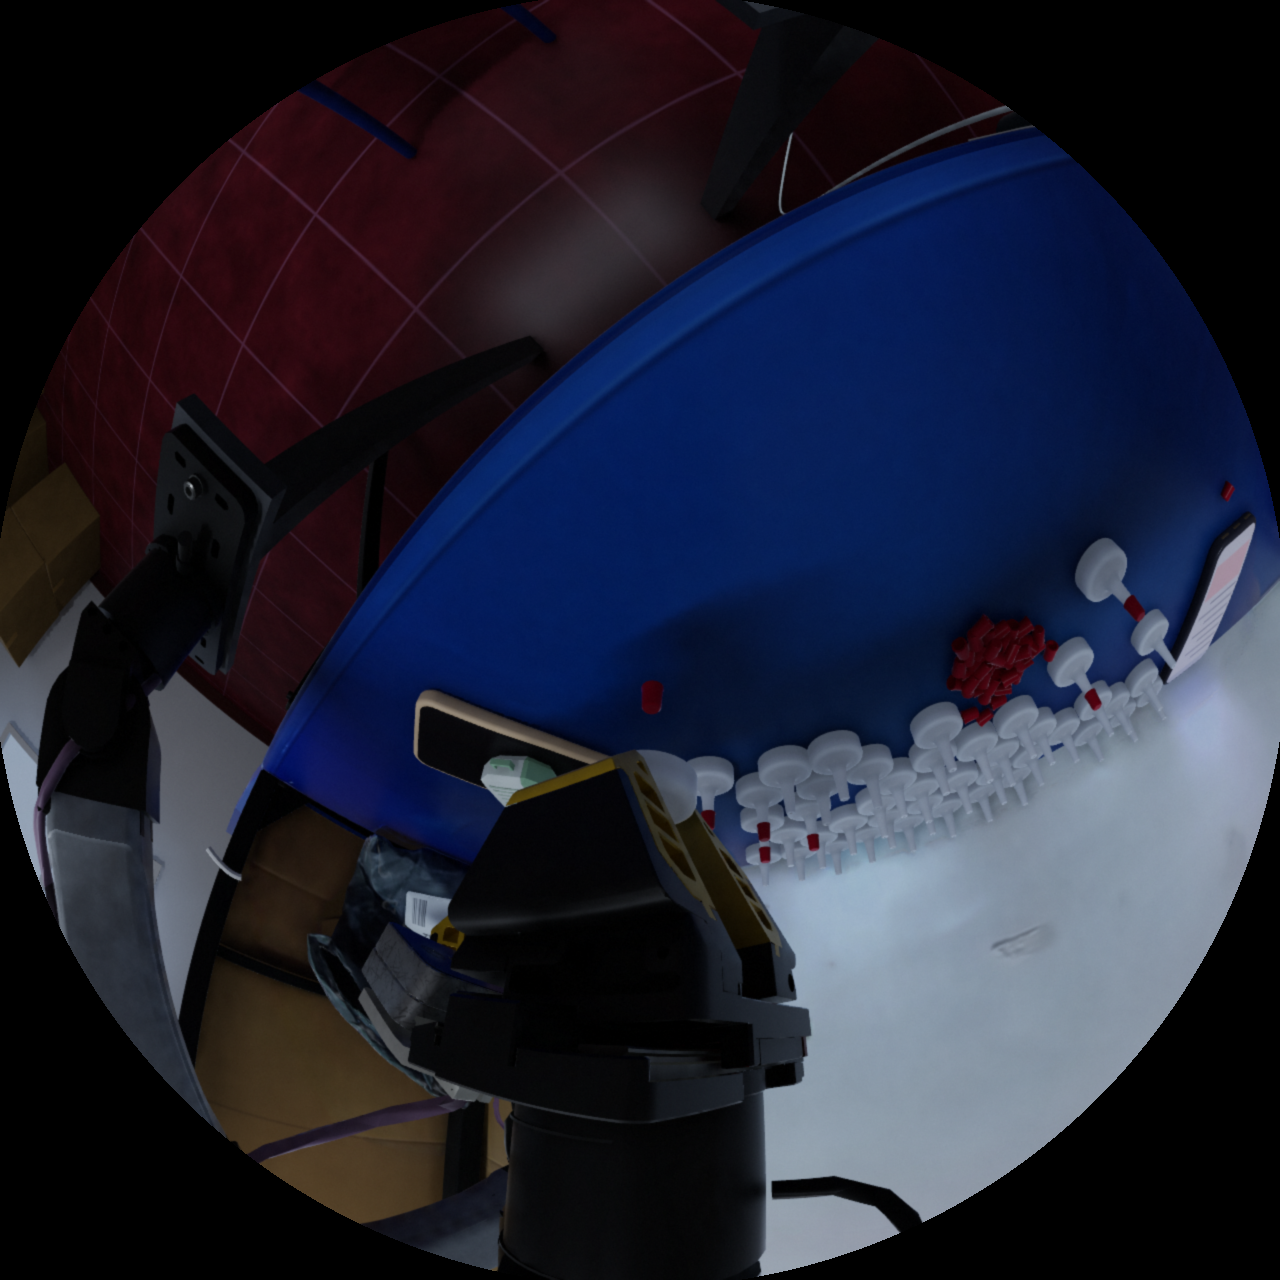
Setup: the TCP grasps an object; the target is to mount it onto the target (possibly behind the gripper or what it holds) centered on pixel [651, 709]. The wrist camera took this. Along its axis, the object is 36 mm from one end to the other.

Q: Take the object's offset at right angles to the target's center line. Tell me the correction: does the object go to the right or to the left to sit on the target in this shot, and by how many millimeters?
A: To the left, 1.1 millimeters
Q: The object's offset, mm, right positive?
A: 1.1 mm
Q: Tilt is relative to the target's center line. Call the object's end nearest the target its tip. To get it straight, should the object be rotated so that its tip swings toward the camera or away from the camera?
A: Toward the camera
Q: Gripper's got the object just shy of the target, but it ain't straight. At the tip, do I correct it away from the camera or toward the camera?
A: Toward
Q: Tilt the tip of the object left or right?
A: Left
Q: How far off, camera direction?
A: 6.2 mm too far from the camera.
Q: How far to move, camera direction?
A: 6.2 mm toward the camera.
